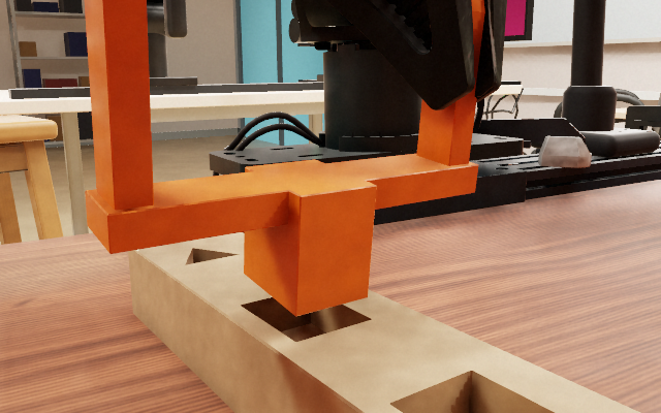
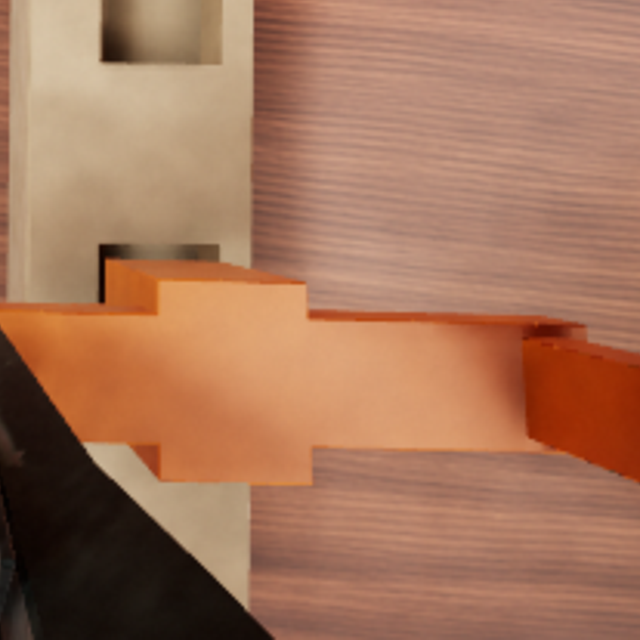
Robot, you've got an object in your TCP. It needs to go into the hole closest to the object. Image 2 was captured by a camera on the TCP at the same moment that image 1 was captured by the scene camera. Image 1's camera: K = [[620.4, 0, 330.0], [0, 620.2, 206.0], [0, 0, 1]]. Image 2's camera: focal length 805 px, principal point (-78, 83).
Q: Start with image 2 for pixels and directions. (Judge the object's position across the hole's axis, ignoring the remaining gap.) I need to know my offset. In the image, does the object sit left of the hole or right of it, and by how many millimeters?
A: Left of it, 1.0 mm

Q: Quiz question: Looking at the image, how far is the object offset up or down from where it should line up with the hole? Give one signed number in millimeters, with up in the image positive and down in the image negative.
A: -1.3 mm

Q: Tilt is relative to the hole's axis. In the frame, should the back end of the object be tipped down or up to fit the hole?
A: down

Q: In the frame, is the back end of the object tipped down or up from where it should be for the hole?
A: up
